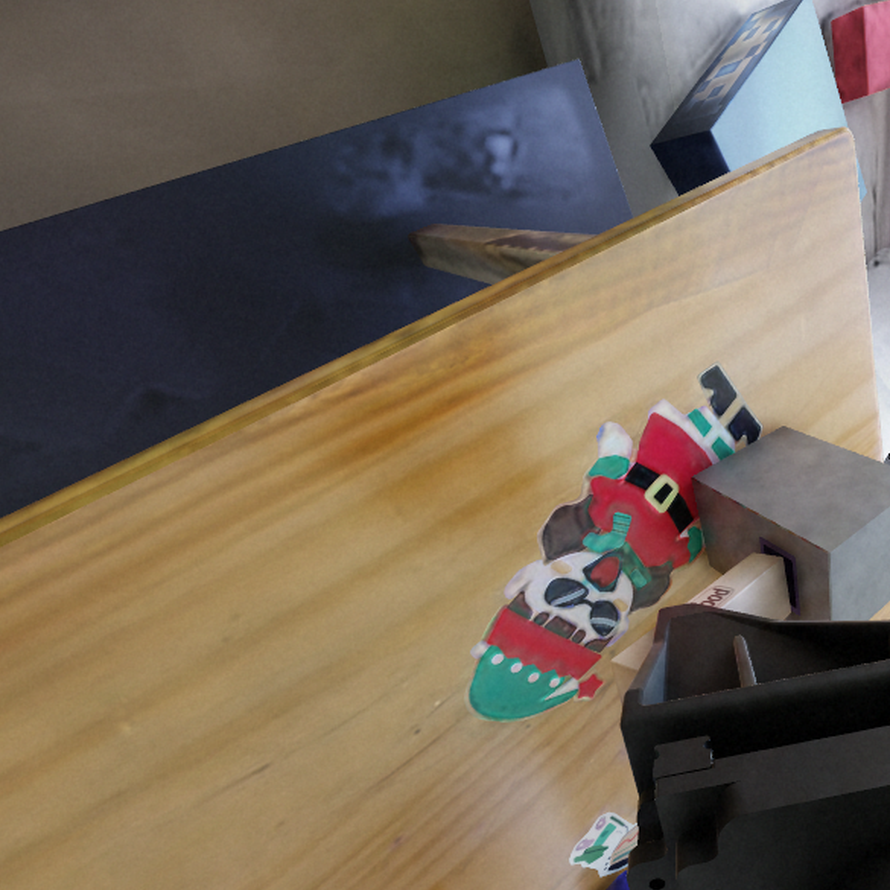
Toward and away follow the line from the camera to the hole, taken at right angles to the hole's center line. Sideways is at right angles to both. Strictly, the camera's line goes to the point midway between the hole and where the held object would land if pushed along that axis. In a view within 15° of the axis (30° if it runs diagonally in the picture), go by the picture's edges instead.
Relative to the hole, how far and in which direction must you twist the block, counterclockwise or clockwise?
Twist it 12° clockwise.
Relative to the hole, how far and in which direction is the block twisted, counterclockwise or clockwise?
It's twisted 12° counterclockwise.
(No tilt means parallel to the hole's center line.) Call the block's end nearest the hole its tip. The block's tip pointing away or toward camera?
away
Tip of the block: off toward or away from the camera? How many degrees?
Away, 18°
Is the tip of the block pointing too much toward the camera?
No
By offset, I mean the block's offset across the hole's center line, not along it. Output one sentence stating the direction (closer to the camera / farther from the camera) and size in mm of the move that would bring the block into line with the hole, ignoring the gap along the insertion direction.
Move it 2.0 mm farther from the camera.
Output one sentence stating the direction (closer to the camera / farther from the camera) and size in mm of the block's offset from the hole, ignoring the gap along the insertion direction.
The block is 2.0 mm closer to the camera.
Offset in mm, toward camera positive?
2.0 mm
